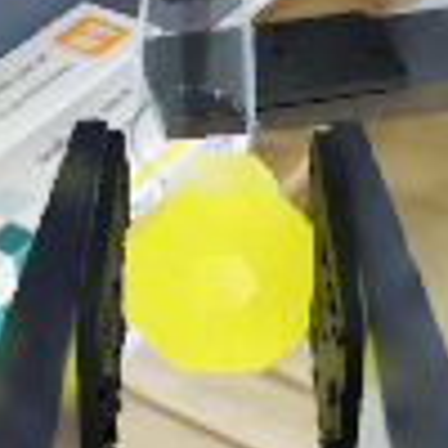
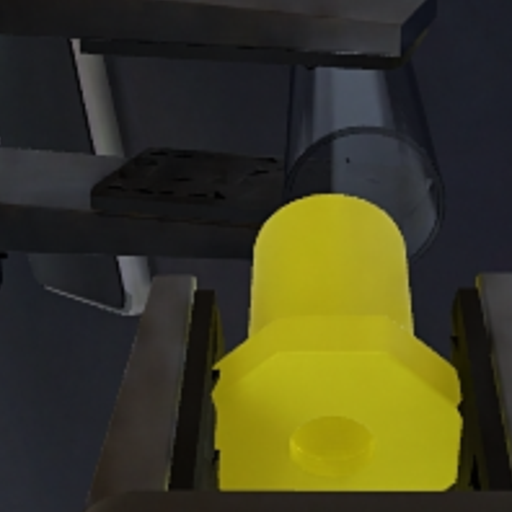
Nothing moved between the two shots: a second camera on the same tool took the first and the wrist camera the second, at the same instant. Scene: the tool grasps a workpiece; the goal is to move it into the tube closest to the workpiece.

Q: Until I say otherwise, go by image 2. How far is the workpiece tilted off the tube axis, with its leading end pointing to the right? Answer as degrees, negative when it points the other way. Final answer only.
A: +1.0
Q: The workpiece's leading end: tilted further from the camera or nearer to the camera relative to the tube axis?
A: Nearer
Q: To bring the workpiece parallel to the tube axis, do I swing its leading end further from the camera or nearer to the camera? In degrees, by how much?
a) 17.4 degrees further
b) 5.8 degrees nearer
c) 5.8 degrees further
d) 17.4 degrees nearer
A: a
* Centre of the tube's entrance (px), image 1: (192, 140)
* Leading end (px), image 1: (220, 201)
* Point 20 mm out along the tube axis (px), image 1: (190, 225)
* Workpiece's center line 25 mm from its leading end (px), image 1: (221, 273)
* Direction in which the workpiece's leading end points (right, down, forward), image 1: [0.06, -0.20, 0.98]
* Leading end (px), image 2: (329, 252)
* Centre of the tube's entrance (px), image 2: (364, 205)
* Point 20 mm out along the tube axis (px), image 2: (370, 270)
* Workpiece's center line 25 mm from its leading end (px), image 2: (332, 421)
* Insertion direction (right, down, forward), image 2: [0.02, -0.36, 0.93]
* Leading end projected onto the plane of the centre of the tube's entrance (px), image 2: (328, 206)
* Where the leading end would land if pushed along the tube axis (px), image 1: (220, 139)
